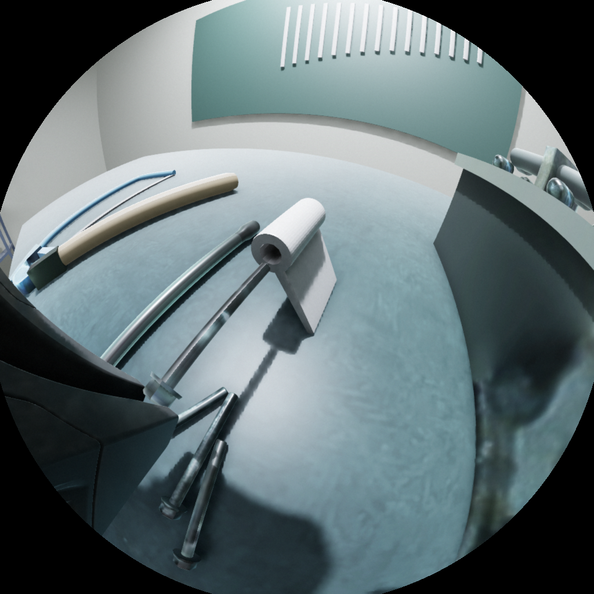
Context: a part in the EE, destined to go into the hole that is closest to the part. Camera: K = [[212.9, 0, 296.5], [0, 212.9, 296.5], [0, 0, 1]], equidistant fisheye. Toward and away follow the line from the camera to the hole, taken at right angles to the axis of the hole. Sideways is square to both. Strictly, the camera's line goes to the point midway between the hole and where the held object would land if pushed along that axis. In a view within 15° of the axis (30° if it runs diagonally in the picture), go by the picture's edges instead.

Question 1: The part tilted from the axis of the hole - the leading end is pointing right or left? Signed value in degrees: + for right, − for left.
1.4
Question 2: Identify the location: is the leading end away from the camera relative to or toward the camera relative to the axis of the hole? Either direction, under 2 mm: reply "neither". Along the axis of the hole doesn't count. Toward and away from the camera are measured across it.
Away
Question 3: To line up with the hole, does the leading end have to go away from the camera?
No
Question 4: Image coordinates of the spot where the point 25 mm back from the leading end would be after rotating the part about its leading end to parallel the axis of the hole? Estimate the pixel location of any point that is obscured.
(228, 311)
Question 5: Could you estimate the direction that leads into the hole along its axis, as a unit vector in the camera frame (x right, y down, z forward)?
[0.38, -0.65, 0.66]
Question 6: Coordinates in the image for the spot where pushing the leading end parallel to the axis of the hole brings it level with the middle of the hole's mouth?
(271, 261)
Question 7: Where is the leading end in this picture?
(266, 266)
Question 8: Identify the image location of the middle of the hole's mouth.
(270, 254)
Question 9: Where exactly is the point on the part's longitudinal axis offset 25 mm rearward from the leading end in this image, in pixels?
(226, 310)
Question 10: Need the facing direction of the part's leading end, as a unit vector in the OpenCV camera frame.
[0.41, -0.64, 0.65]
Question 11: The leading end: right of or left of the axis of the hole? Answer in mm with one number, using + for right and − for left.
2
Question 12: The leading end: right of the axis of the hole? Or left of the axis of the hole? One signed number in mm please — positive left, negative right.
-2
